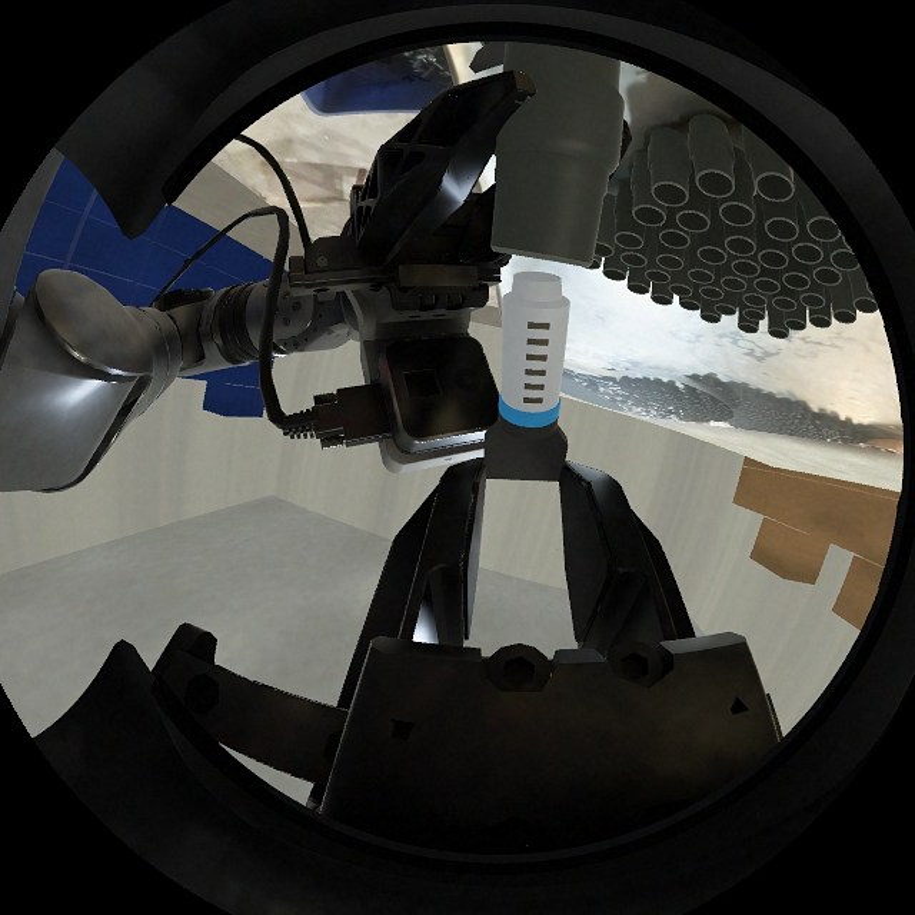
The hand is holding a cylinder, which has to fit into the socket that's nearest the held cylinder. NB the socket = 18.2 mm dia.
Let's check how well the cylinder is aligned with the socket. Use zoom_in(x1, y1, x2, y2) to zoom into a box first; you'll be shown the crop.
zoom_in(340, 180, 670, 510)
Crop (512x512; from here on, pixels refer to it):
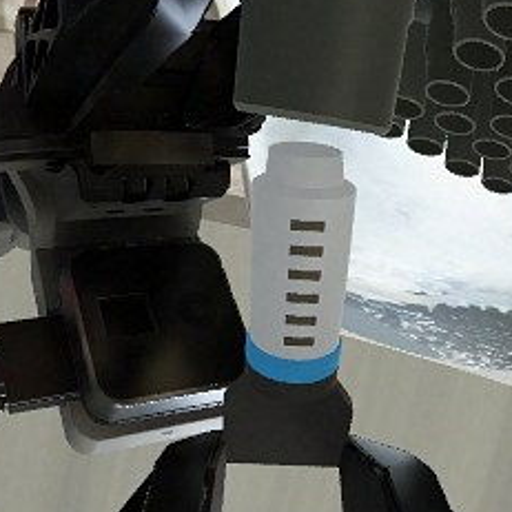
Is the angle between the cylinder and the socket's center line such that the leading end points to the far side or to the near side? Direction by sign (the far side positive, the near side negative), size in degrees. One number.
-8
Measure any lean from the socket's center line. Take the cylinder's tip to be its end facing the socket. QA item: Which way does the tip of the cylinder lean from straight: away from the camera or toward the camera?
The tip leans 8° toward the camera.
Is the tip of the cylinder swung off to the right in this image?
No.
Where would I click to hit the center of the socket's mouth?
(311, 119)
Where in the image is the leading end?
(305, 149)
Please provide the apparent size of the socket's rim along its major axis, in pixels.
140
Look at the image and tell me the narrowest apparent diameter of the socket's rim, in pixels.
5
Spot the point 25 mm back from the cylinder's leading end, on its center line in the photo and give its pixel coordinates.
(296, 307)
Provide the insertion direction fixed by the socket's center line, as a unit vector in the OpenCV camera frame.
[0.07, -0.81, -0.59]
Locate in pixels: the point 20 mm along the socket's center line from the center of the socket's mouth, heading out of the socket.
(291, 256)
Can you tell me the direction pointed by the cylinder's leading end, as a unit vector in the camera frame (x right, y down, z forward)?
[-0.05, -0.74, -0.67]
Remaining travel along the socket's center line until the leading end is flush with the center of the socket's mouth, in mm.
4.2 mm
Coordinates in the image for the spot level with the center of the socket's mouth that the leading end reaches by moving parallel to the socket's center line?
(309, 119)
